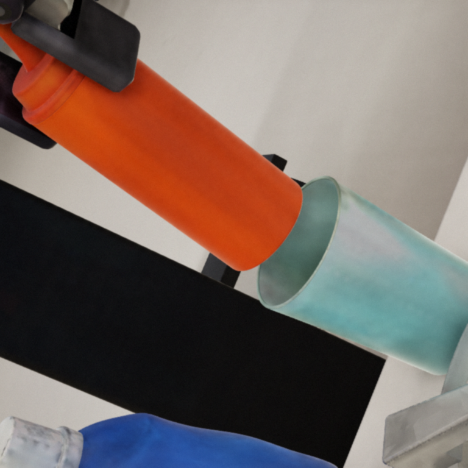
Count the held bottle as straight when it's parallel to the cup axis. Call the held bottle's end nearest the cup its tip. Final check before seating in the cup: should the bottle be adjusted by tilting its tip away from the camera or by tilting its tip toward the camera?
It should be adjusted by tilting its tip 3° toward the camera.

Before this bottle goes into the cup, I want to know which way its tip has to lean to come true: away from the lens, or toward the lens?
Toward the lens

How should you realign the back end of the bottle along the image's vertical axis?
Tilt it down

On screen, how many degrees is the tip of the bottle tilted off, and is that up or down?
9°, down
